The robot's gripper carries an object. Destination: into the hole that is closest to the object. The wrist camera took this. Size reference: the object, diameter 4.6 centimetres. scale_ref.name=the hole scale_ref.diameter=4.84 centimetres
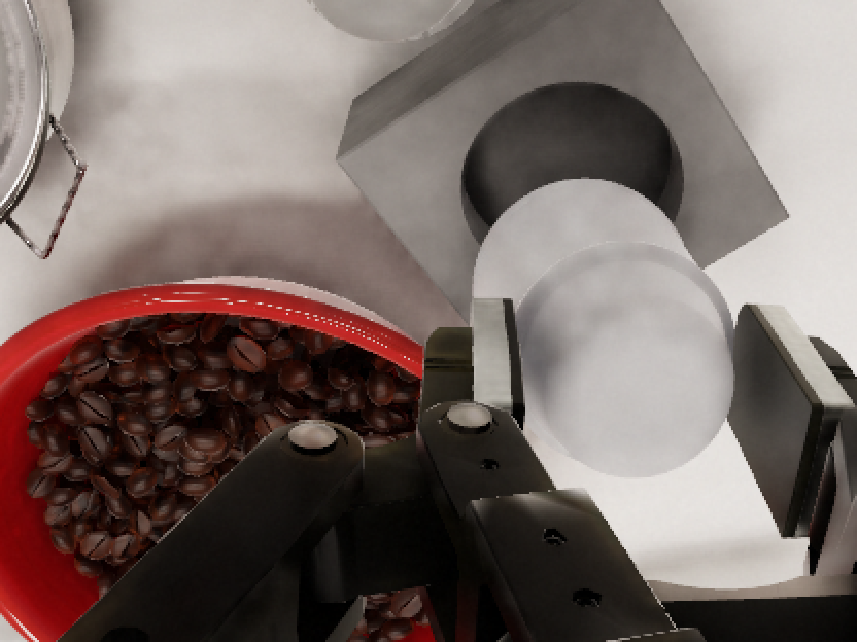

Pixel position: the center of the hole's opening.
(573, 189)

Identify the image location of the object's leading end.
(582, 286)

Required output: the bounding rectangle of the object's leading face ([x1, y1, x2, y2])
[473, 178, 687, 390]

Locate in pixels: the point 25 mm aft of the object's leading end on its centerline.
(600, 317)

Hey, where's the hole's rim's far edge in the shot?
(593, 284)

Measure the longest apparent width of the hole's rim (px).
224

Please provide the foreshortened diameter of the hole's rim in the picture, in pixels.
203

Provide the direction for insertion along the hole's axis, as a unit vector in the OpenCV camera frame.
[0.01, -0.43, 0.90]

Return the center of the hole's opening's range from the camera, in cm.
22.7 cm

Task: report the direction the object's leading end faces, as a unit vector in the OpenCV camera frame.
[-0.01, -0.17, 0.99]

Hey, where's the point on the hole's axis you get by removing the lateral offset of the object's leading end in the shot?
(579, 216)

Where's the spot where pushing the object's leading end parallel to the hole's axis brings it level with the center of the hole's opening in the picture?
(575, 256)

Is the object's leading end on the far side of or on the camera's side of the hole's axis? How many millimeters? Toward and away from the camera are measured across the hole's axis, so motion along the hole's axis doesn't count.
16.2 mm to the far side

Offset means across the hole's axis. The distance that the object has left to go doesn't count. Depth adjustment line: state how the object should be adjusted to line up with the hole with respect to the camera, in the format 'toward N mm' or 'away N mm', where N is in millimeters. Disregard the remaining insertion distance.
toward 16.2 mm

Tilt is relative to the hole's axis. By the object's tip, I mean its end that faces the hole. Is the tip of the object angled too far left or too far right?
Too far left

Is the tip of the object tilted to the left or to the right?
The tip is tilted to the left.

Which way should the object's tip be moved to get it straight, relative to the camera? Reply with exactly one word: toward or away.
toward

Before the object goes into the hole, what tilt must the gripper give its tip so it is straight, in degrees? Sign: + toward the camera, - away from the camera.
+15°
